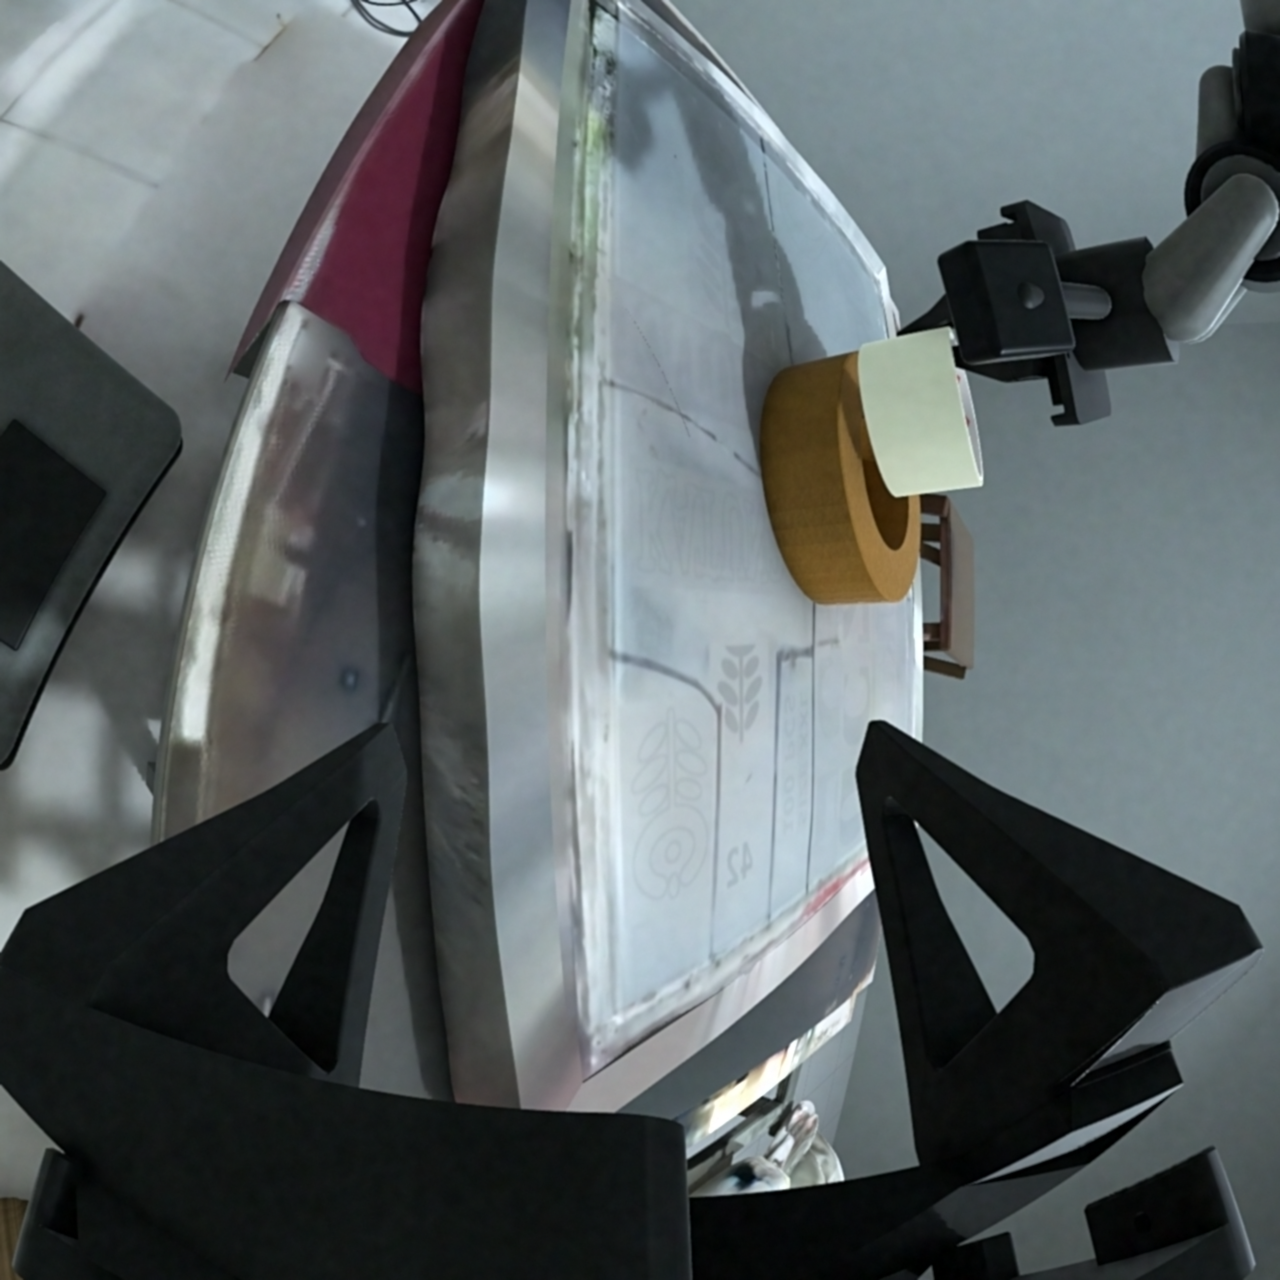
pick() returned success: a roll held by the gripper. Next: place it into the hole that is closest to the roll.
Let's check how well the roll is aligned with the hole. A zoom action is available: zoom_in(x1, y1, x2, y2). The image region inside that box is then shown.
zoom_in(710, 250, 1200, 740)
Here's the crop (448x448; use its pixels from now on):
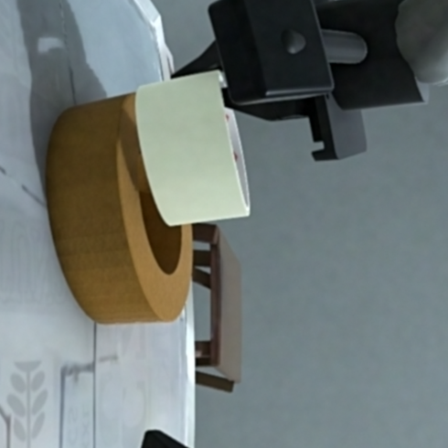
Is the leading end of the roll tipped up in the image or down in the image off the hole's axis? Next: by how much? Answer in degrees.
down, 1°
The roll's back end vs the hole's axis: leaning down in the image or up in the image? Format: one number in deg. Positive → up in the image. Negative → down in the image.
1
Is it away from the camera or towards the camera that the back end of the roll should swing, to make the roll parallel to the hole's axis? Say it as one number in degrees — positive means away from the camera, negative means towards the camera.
-4
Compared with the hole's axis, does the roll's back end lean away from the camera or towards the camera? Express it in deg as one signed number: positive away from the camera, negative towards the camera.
4
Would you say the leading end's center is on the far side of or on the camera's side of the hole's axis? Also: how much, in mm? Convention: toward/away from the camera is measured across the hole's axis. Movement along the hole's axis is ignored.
Unclear from this view: probably between 19 mm to the camera's side and 9 mm to the camera's side. I'd look again from closer, or from another side.
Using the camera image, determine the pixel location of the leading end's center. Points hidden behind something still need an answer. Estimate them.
x=158, y=155
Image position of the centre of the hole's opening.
x=162, y=205
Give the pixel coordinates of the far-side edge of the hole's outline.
x=178, y=201
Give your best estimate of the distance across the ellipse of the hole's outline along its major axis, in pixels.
139 px
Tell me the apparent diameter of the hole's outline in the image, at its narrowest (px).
39 px
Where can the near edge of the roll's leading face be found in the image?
x=141, y=154
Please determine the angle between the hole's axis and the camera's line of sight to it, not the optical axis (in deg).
74°
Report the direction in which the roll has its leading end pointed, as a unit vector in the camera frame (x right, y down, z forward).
[-0.81, 0.05, 0.58]
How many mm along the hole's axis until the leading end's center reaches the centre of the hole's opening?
8 mm
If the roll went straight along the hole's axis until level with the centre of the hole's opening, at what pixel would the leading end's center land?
x=146, y=157
